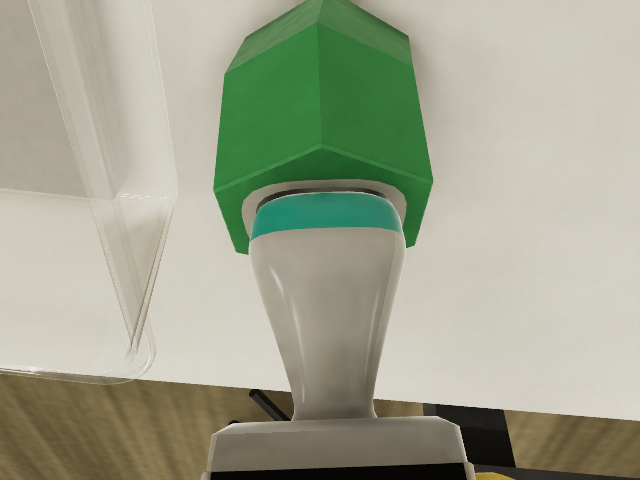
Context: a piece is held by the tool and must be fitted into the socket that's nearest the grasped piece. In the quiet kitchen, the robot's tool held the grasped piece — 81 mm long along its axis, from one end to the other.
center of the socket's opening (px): (324, 222)
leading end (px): (325, 209)
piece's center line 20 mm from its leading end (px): (329, 314)
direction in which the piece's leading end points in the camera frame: [-0.03, -0.93, 0.38]
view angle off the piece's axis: 64°
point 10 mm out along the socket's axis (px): (325, 263)
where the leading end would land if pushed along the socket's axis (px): (324, 187)
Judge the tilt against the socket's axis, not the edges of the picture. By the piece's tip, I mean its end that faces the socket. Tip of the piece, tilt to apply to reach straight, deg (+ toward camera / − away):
-8°
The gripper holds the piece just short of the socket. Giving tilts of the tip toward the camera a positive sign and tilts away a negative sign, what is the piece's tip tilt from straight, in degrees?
+8°
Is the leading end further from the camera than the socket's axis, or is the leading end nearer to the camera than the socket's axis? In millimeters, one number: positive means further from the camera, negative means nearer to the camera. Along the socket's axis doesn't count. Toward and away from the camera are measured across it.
-12.4
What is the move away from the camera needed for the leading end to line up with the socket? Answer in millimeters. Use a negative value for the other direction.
12.4
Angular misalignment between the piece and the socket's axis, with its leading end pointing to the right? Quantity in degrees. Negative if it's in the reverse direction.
0
